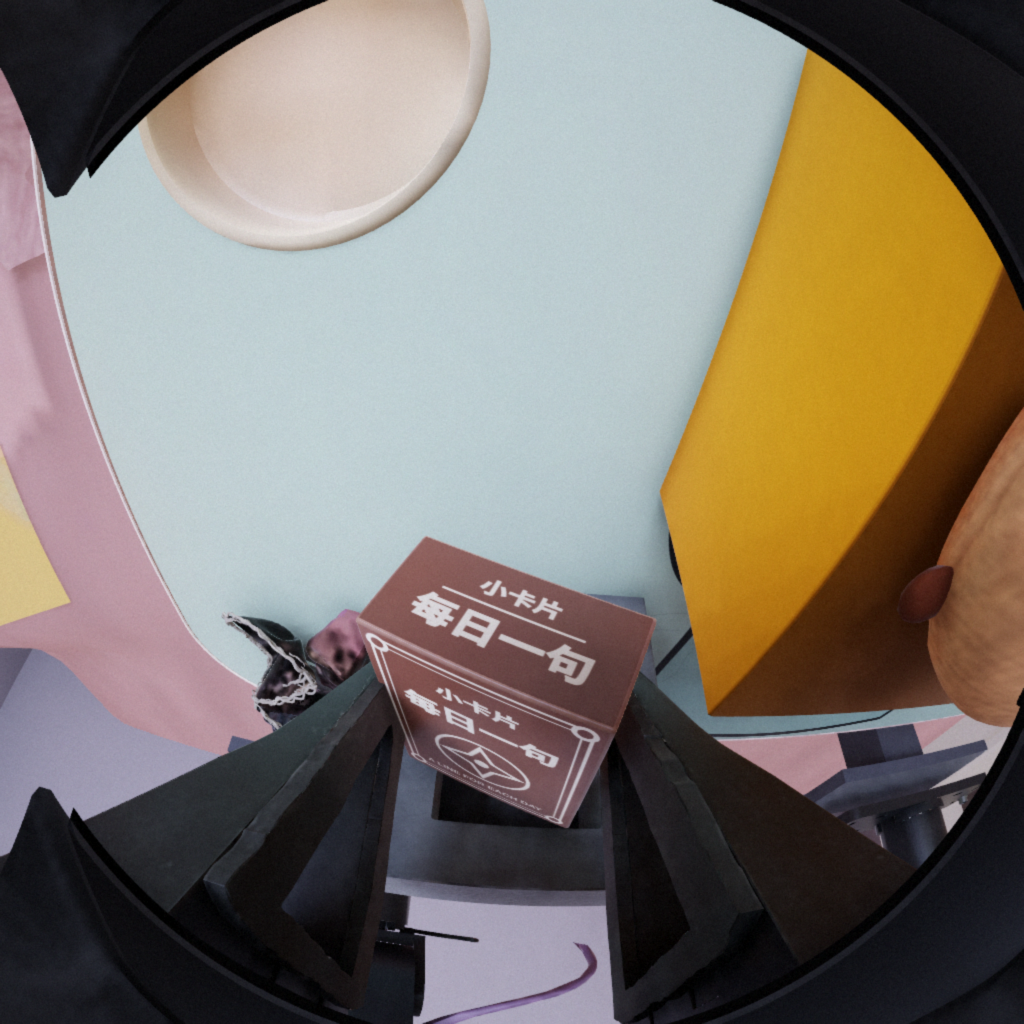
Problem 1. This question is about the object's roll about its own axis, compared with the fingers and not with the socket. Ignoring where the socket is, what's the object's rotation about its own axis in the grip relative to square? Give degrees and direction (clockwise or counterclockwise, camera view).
24° clockwise

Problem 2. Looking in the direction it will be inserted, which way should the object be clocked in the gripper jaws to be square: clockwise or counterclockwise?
Counterclockwise

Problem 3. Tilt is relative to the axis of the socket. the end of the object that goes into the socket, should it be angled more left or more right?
left

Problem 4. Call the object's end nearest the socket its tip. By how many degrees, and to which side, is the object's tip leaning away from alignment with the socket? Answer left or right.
4 degrees, right

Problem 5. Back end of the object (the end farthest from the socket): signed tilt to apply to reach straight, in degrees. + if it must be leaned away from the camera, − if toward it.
2°

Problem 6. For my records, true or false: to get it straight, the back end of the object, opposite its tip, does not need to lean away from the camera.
False

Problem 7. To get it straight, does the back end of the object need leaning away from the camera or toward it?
Away from the camera

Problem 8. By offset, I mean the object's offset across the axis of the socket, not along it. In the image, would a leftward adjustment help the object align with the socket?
No

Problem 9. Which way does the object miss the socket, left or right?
left

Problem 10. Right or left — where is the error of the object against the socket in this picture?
Left

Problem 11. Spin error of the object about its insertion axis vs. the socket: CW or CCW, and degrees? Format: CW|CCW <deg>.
CW 23

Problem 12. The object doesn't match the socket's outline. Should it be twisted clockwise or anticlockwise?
anticlockwise

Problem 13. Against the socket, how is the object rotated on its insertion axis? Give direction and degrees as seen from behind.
Clockwise 23°
